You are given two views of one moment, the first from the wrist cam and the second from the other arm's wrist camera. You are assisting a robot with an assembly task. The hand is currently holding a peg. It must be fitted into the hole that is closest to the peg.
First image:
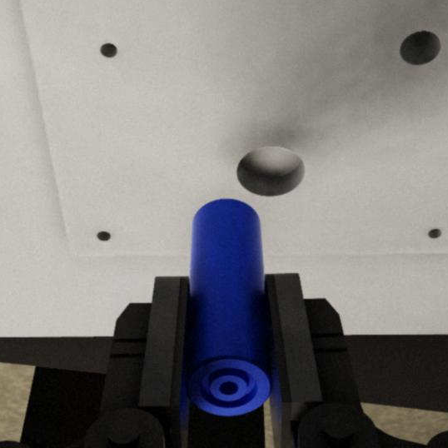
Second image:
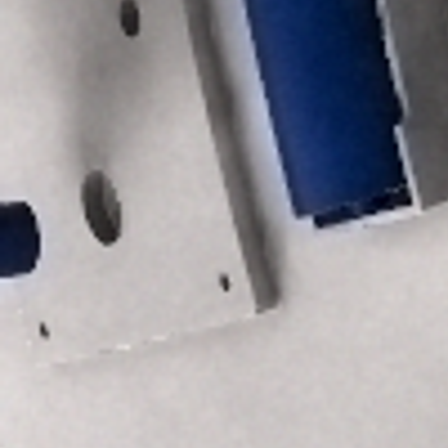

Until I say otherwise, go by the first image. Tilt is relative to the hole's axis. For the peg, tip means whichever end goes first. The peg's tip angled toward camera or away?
away

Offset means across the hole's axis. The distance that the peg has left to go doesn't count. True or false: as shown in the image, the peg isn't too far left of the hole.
False
